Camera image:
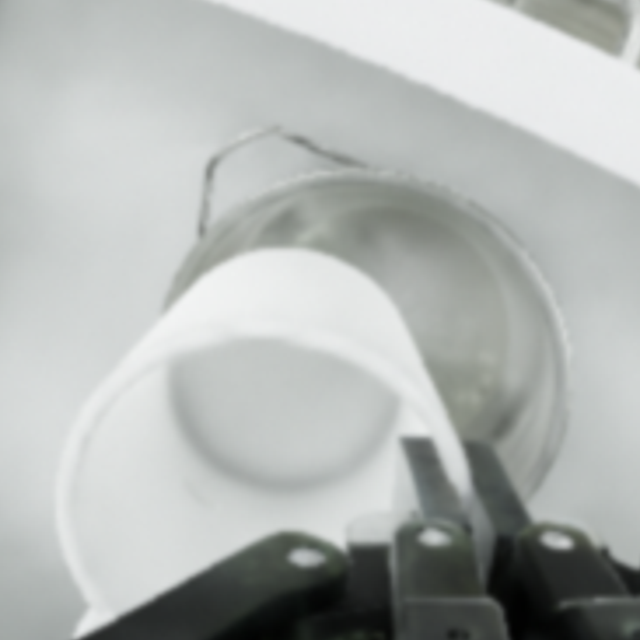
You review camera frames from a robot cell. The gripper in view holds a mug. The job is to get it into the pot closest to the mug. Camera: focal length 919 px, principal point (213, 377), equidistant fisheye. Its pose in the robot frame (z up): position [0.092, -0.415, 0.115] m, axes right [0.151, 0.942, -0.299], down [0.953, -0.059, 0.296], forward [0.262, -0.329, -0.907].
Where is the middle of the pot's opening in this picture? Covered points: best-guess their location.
(356, 384)

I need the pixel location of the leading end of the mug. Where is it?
(285, 373)

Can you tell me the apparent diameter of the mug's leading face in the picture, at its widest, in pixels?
255 px

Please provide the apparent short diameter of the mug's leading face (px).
241 px

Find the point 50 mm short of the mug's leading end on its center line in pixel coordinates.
(273, 451)

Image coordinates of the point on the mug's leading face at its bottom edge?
(282, 489)

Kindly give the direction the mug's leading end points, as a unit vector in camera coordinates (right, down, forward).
[0.12, -0.32, 0.94]

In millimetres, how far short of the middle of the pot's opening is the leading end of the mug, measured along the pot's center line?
Hard to tell from this far: about 23 to 50 mm. A closer look would help.

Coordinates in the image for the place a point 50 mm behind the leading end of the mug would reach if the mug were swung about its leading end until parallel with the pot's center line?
(229, 446)

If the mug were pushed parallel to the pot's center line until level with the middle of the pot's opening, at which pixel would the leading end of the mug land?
(308, 344)

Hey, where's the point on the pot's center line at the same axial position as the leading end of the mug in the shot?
(339, 418)

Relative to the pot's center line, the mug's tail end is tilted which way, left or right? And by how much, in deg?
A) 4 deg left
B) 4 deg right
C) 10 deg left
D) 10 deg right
D

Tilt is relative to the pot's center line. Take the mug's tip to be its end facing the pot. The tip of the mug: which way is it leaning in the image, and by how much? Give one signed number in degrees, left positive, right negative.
10°

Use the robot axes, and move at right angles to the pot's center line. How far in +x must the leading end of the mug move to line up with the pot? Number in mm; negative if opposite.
12.6

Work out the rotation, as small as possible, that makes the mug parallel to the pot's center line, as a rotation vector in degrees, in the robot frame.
[10, -2, 0]

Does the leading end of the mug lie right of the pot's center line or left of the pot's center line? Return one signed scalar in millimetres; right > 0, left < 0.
-14.2

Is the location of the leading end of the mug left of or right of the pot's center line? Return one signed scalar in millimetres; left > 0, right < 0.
14.2

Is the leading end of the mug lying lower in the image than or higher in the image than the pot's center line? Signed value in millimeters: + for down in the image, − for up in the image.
-10.5

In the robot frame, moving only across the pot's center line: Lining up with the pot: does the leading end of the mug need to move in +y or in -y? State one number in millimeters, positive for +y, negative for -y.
12.4
